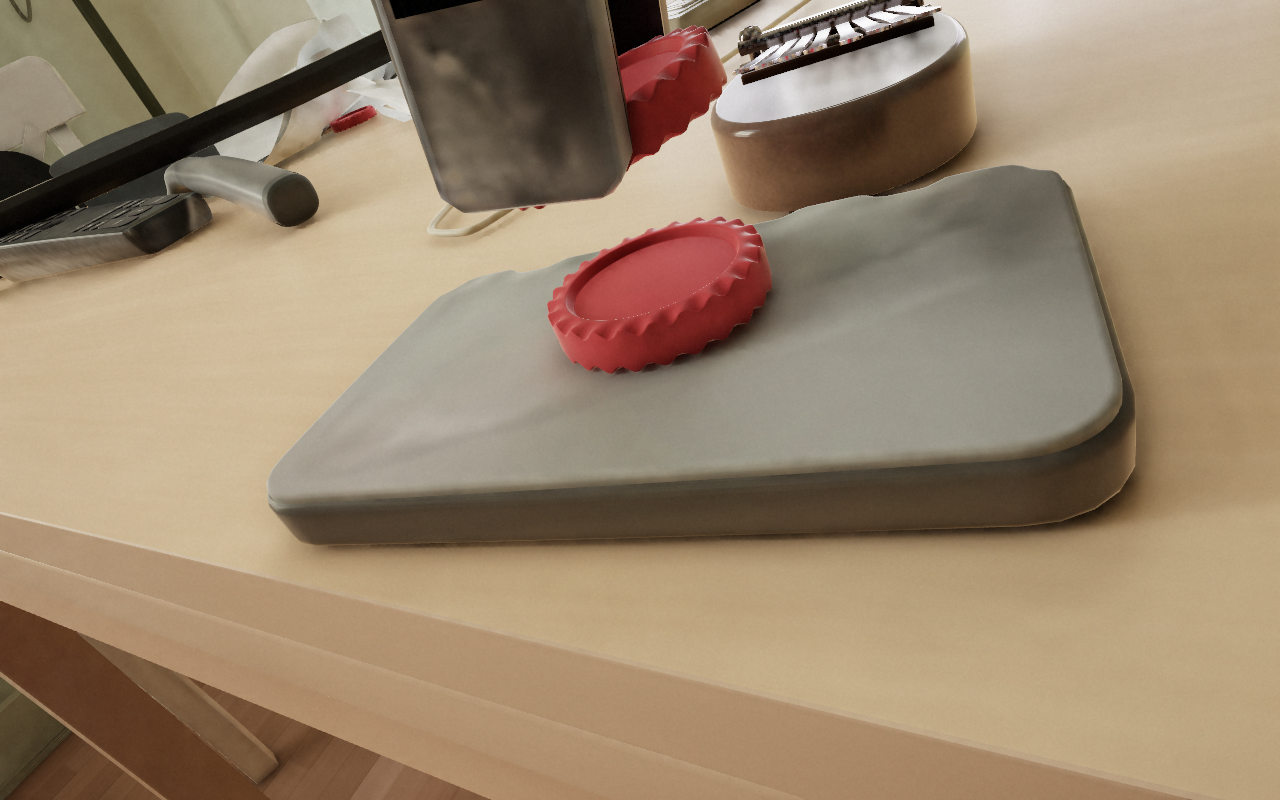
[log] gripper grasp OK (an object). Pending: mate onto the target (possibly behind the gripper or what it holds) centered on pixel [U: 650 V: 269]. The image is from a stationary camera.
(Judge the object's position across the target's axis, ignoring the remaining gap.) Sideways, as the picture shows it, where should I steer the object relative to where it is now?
Further left

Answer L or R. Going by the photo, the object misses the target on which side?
R

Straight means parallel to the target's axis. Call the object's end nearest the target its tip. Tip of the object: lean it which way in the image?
Left

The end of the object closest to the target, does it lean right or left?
It leans right.

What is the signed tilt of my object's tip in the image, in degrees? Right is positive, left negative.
9°
